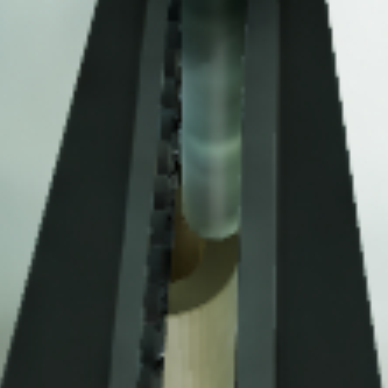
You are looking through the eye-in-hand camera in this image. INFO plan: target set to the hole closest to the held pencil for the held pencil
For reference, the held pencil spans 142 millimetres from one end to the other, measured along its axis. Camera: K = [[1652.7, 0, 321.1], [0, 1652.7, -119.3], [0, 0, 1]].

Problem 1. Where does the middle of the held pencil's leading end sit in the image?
(214, 212)

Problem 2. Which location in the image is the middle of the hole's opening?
(164, 247)

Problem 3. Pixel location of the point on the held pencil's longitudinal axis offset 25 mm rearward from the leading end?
(215, 133)

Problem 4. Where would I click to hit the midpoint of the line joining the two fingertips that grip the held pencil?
(212, 58)

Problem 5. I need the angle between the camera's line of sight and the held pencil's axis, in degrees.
22

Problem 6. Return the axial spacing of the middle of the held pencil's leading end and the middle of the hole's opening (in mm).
0.9

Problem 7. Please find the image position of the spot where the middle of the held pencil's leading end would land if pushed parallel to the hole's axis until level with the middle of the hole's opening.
(215, 216)

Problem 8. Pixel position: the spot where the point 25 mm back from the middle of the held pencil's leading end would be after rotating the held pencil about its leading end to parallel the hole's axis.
(213, 103)

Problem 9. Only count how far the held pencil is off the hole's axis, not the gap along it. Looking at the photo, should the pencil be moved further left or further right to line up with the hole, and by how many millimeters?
Further left, 6.7 mm

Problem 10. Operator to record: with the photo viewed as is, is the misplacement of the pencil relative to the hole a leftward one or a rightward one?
Rightward

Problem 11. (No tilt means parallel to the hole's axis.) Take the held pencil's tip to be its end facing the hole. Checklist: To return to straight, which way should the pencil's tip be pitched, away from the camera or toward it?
The tip should be pitched 9° toward the camera.

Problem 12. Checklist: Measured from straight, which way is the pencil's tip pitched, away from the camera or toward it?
The tip is pitched 9° away from the camera.

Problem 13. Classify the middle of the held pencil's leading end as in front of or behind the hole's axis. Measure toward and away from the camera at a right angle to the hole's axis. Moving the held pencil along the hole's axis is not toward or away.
Behind

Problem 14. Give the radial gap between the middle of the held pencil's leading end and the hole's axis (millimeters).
8.0
